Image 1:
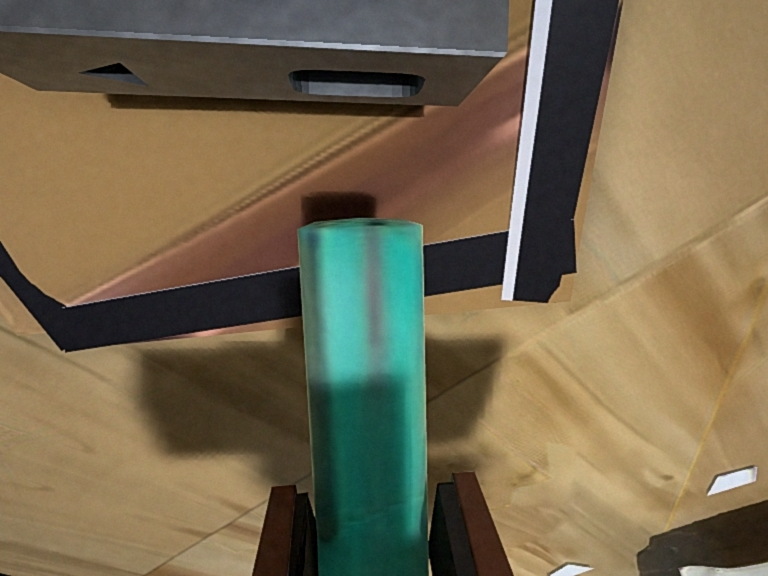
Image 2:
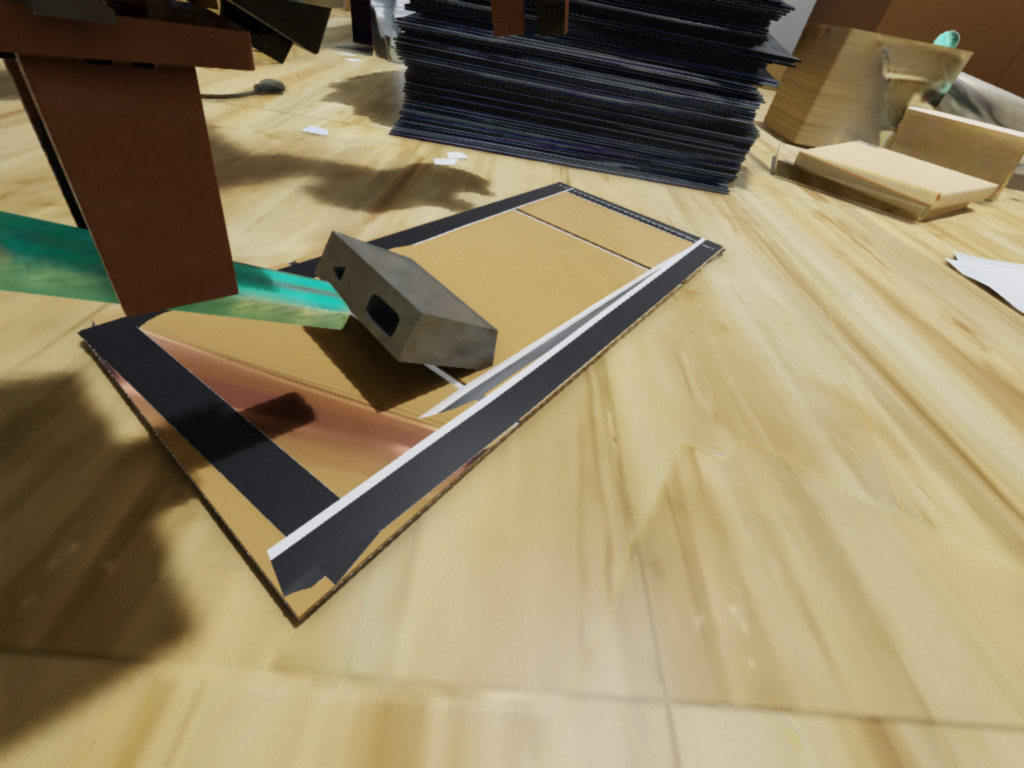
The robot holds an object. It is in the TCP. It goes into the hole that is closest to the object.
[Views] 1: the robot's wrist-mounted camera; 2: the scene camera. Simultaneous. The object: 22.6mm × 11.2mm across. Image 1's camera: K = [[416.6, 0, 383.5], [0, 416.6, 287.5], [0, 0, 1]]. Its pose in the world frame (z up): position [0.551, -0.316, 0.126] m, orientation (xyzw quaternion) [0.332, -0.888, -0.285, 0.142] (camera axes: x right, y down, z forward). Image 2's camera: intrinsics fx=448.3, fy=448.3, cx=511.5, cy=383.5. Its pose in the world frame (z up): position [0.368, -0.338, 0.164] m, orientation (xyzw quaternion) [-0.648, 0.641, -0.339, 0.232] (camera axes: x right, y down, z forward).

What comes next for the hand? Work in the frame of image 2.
Turn the object 7° counterclockwise, as seen from its back end. Then slide it straight in.

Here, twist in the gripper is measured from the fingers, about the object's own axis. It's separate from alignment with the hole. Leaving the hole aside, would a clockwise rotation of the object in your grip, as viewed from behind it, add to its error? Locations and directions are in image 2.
Yes
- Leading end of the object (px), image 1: [359, 217]
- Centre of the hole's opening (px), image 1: [357, 84]
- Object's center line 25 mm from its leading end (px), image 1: [364, 349]
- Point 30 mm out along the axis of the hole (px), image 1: [358, 253]
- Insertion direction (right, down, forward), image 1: [0.00, -0.99, -0.12]
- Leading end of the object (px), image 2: [336, 305]
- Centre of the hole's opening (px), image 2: [381, 315]
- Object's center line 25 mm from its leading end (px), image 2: [276, 295]
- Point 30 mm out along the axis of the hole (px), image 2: [321, 303]
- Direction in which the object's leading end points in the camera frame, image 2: [0.54, 0.00, 0.84]
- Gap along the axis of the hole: 23.4 mm
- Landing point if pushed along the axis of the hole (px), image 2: [382, 315]
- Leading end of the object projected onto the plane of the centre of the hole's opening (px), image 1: [358, 84]
